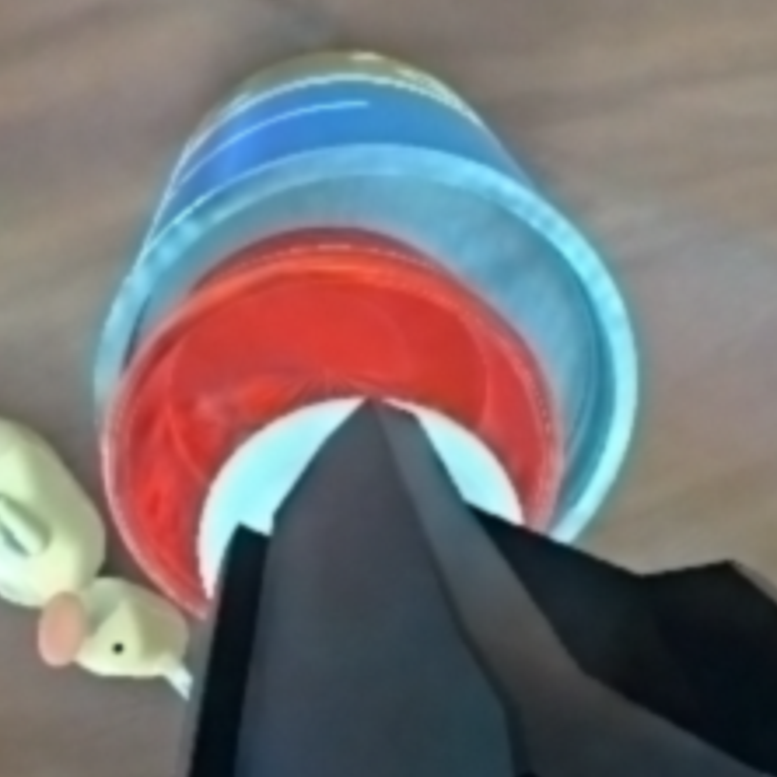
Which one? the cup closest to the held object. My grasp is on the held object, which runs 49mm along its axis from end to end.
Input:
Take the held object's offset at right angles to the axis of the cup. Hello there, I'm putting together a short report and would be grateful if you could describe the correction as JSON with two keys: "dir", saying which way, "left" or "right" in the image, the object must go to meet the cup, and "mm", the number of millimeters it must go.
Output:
{"dir": "left", "mm": 1.9}
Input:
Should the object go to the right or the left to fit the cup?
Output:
It should go to the left.
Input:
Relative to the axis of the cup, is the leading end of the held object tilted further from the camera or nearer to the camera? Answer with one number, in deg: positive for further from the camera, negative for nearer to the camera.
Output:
+6
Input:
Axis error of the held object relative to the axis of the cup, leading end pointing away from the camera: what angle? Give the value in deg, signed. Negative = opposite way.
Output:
+6
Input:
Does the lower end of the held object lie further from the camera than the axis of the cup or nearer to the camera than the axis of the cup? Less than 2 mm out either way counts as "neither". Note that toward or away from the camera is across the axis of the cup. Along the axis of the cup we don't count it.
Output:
neither
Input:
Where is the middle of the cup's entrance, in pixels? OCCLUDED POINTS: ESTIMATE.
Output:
(335, 482)
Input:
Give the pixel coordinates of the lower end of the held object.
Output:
(361, 544)
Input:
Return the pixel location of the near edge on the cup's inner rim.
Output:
(315, 284)
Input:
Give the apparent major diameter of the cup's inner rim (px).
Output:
420 px
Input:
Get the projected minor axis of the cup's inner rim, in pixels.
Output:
354 px
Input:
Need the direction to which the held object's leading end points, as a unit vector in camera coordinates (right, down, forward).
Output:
[-0.08, -0.27, 0.96]
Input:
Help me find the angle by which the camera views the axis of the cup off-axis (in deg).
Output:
32°
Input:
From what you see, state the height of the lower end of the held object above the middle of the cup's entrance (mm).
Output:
11.9 mm
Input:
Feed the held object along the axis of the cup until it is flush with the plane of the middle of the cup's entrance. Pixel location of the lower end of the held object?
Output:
(353, 475)
